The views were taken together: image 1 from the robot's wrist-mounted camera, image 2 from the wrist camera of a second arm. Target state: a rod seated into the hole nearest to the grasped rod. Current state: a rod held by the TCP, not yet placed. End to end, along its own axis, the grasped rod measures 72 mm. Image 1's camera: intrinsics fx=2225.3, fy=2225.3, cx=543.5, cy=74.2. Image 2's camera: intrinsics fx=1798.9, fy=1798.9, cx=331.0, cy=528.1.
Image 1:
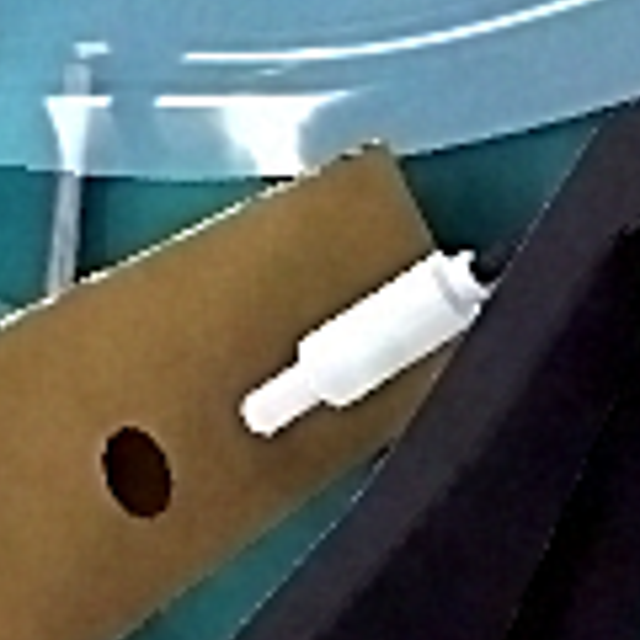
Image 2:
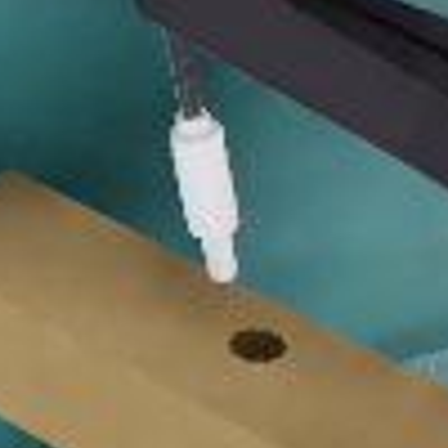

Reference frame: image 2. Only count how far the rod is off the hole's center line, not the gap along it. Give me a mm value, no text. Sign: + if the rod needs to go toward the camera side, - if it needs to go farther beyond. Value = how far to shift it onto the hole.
3.6
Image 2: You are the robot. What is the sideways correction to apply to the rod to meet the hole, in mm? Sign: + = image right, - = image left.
+4.7 mm
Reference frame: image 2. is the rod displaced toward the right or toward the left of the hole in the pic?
toward the left
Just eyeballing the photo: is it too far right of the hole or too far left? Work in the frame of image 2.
It's too far left.
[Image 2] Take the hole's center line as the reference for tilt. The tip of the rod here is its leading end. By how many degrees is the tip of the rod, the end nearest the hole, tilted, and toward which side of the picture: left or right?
14° to the right
